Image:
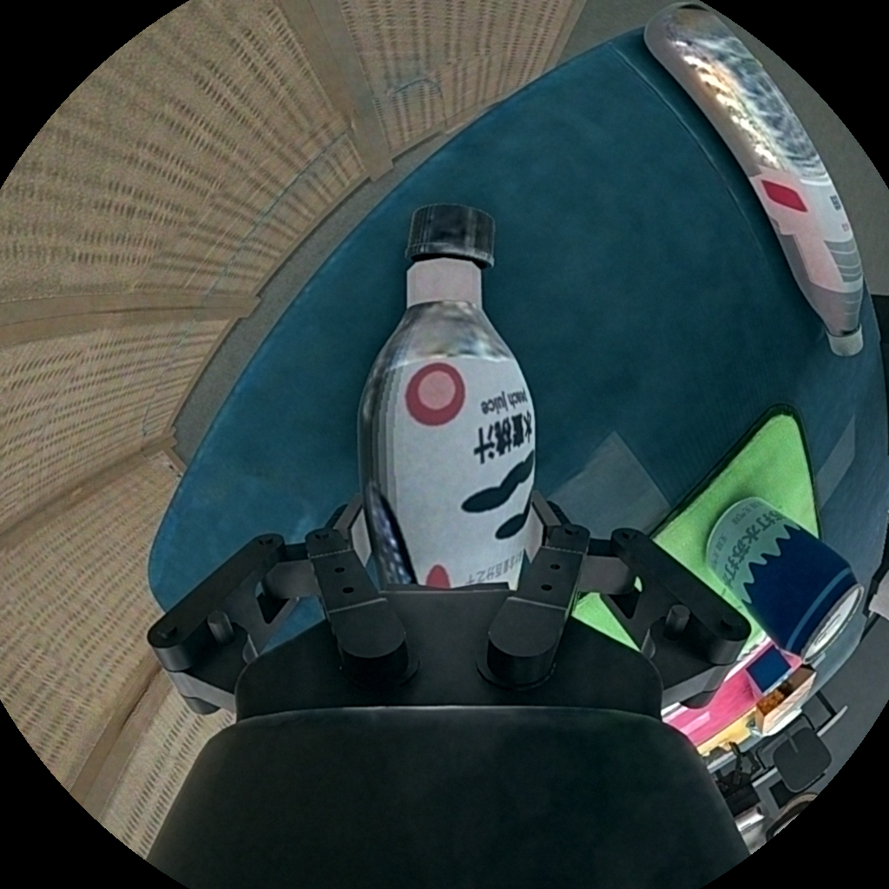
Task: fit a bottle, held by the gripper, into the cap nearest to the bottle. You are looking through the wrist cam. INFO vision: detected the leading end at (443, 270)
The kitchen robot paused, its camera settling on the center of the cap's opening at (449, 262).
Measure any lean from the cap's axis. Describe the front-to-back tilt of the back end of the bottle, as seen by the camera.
Leaning toward the camera
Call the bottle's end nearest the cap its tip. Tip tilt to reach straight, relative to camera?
7.6° toward the camera.
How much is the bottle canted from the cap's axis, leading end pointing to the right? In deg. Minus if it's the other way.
-6.8
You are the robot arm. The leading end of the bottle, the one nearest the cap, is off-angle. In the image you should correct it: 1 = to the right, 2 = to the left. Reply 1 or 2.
1
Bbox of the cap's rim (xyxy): [410, 252, 487, 270]
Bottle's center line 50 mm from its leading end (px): (445, 397)
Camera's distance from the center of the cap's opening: 14.0 cm
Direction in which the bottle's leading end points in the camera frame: [-0.02, -0.98, -0.18]
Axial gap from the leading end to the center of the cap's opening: 3.1 mm
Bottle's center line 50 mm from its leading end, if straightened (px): (430, 395)
